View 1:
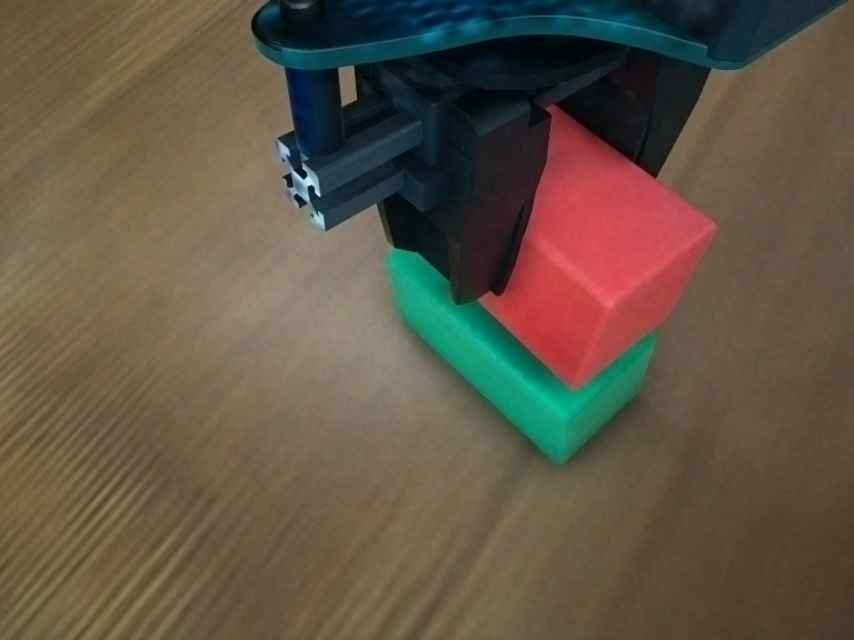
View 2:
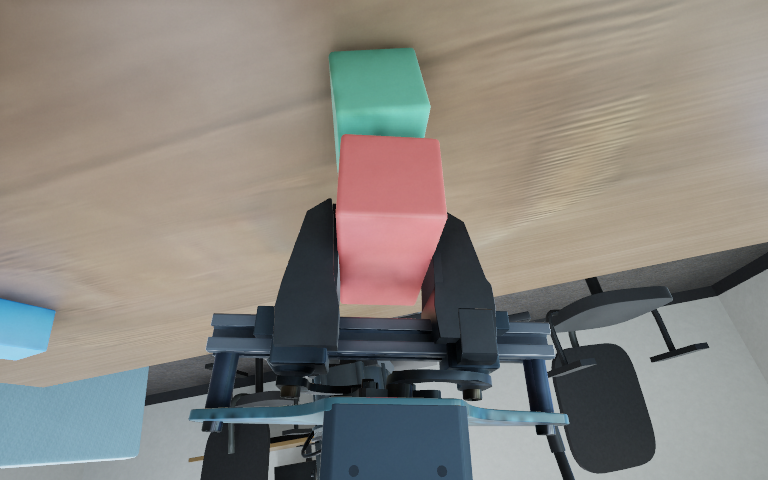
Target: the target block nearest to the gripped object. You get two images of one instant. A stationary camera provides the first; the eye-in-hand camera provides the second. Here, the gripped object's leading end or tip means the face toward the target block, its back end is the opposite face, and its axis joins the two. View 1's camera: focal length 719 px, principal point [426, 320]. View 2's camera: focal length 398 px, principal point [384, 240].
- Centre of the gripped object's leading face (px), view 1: [517, 262]
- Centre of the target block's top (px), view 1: [513, 292]
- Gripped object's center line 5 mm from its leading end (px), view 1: [521, 247]
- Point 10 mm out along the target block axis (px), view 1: [513, 268]
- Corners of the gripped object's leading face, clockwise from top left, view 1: [378, 210], [473, 156], [669, 318], [573, 395]
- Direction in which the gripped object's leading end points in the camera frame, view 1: [-0.04, 0.56, 0.82]
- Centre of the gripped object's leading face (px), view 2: [383, 197]
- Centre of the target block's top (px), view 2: [380, 171]
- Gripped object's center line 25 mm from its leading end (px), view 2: [383, 258]
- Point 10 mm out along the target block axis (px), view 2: [384, 193]
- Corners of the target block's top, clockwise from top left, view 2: [335, 113], [432, 106], [410, 211], [343, 218]
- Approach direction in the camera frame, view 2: [-0.15, -0.88, 0.46]
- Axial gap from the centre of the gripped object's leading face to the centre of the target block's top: 11.9 mm
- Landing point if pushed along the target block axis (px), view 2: [378, 170]
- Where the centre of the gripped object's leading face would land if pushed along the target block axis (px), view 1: [517, 291]
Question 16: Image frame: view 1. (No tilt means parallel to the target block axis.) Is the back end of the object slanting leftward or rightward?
It slants rightward.
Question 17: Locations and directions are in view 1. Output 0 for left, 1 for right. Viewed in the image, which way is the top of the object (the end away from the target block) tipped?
1
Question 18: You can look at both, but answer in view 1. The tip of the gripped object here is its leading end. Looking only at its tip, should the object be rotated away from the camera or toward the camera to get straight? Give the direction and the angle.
Away from the camera, 3.9°
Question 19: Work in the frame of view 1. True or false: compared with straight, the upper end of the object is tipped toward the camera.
False
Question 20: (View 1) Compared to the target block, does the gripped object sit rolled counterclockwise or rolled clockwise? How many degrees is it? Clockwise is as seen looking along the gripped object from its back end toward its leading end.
Clockwise, 1.4°
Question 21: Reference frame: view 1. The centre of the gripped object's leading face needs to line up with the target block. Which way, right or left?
Left
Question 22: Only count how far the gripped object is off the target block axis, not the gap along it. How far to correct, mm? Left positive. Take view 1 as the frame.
0.9 mm
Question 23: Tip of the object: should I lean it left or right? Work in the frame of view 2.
Left.
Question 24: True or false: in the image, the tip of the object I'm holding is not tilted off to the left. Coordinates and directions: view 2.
True
